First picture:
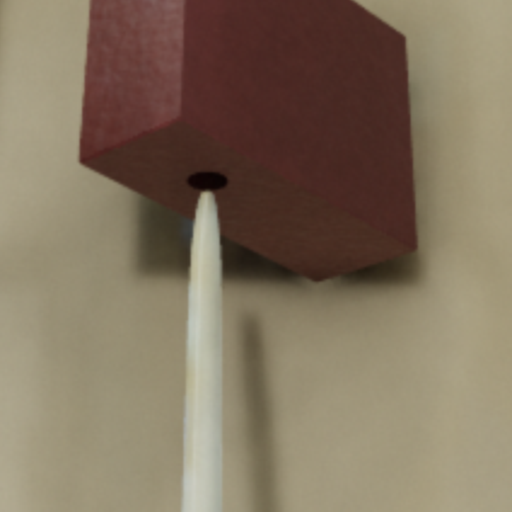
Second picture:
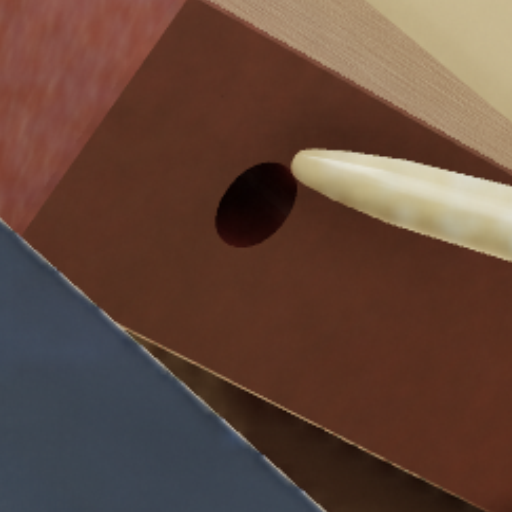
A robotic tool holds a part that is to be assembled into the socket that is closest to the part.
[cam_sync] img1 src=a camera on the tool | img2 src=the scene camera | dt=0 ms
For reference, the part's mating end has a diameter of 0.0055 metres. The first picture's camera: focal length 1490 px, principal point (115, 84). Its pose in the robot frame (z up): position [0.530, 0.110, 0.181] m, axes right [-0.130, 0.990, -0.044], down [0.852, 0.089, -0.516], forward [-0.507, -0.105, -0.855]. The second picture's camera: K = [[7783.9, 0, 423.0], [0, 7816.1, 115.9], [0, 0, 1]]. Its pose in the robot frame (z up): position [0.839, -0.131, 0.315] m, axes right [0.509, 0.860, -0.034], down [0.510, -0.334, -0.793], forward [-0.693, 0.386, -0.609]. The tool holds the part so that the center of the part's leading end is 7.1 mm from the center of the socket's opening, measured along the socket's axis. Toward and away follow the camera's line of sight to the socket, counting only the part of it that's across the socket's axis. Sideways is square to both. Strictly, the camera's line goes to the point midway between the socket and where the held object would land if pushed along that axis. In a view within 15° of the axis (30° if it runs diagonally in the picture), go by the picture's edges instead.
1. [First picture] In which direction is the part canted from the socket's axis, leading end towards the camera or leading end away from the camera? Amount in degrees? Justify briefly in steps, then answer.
If it were straight, the part would be seen about 63° from end-on
It's seen about 41° from end-on
Its rear end leans 63 - 41 = 22° towards the camera, so its leading end points away from the camera
=> away, 22°

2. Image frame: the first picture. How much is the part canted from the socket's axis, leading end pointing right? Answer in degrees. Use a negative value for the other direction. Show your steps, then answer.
Leading end at (207, 194)
50 mm back along its center line: (203, 399)
If it were straight, that would be at (200, 460)
The difference has a component of 1.1 px right
At about 6.12 px/mm, that's 1.1 / 6.12 = 0.2 mm
Its rear end leans asin(0.2 / 50) = 0° that way
=> 0

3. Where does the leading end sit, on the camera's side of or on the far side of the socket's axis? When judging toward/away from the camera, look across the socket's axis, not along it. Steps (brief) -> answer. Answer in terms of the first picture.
The first picture: leading end at (207, 194), socket at (207, 181)
The second picture: leading end at (300, 164), socket at (256, 204)
Let g be the gap along the axis, d the offset away from the first picture's camera, and s the offset to the right in the first picture
s ≈ 0.0 mm
In the first picture it looks 2.4 mm out along the axis: 0.89 g + 0.46 d = 2.4
In the second picture it looks -4.8 mm across the axis (down is positive): 0.56 d - 0.83 s = -4.8
Solving: g = 7.1 mm, d = -8.6 mm
=> camera's side

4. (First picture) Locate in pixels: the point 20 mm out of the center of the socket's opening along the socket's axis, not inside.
(205, 277)

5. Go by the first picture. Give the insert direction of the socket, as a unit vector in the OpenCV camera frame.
[0.05, -0.86, 0.51]

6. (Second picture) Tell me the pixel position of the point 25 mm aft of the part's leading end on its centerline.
(465, 211)

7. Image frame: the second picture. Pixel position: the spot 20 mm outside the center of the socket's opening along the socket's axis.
(396, 328)

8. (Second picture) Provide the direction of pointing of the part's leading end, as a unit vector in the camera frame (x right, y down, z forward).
[-0.52, -0.14, 0.84]

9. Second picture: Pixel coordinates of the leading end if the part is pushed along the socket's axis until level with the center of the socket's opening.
(251, 121)

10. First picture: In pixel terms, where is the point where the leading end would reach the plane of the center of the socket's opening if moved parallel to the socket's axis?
(207, 160)
